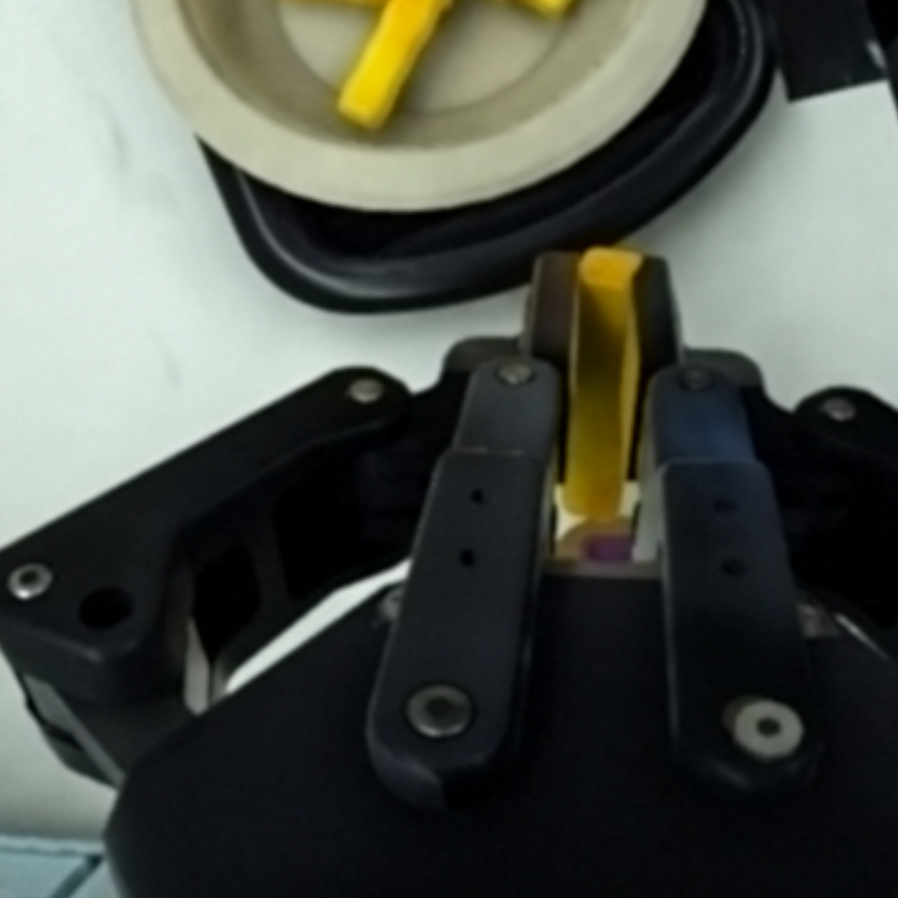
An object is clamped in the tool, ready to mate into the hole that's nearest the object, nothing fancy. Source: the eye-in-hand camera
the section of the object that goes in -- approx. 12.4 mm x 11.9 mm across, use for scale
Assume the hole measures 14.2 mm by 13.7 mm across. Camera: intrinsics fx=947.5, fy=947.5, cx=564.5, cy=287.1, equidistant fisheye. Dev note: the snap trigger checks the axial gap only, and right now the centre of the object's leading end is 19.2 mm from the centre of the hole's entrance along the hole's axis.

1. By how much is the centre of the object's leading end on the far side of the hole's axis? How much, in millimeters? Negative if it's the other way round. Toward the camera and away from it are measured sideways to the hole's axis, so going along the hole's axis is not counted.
-5
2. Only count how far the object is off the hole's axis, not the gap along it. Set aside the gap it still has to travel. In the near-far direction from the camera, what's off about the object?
It's too near the camera.
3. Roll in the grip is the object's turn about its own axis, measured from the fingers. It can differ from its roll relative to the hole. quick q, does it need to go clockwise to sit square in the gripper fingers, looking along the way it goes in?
no
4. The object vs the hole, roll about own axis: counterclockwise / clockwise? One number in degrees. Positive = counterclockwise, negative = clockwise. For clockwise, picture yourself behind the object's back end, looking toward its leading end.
-16
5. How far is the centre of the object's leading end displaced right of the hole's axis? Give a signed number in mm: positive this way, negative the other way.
-7
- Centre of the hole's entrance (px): (621, 561)
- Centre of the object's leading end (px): (593, 505)
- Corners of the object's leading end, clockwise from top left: (573, 482), (626, 493), (614, 529), (558, 517)
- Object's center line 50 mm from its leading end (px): (612, 278)
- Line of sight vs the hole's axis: 45°
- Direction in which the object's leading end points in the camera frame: [-0.05, 0.88, 0.47]
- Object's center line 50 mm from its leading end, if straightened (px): (616, 279)
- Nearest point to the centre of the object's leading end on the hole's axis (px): (630, 493)
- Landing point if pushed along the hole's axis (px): (585, 573)
